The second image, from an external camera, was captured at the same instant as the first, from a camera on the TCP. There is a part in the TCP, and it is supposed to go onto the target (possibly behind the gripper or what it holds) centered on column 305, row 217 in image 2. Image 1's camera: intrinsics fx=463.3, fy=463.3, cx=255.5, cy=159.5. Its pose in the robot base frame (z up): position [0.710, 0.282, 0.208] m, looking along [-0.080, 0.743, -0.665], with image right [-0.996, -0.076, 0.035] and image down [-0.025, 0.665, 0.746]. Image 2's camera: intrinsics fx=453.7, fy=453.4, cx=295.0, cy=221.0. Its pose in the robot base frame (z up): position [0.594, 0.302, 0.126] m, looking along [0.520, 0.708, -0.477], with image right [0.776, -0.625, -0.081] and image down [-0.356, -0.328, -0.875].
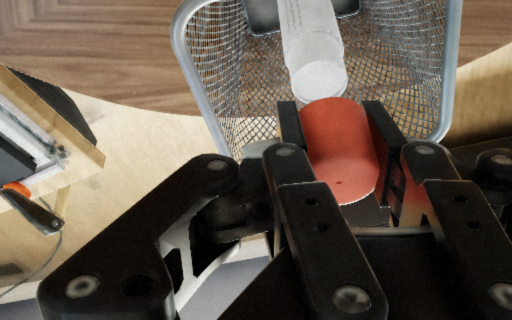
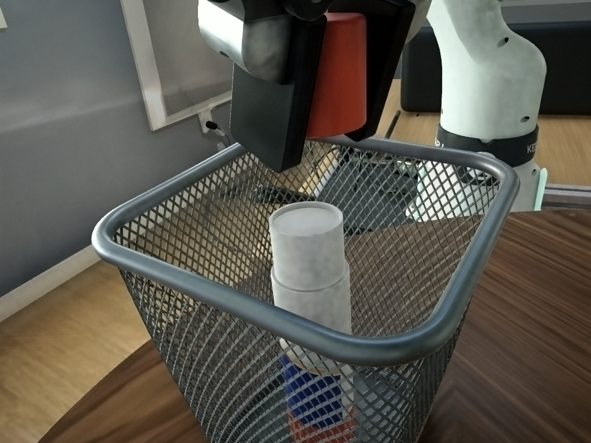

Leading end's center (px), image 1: (329, 125)
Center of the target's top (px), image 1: (319, 83)
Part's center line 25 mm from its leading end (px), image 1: (338, 179)
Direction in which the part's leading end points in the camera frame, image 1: [-0.02, -0.74, 0.67]
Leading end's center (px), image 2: (316, 122)
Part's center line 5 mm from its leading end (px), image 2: (315, 104)
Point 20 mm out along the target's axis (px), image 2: (300, 156)
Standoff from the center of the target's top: 31 mm
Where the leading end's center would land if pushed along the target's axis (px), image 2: (322, 222)
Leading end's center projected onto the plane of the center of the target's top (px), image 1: (318, 71)
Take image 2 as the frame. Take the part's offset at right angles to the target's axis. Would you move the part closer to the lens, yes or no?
No
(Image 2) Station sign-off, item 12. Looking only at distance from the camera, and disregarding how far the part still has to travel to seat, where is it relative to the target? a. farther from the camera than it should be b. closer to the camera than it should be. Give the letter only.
b
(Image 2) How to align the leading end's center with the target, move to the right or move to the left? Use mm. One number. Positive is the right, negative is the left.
-5
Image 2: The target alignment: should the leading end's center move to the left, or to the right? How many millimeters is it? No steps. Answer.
Left, 5 mm
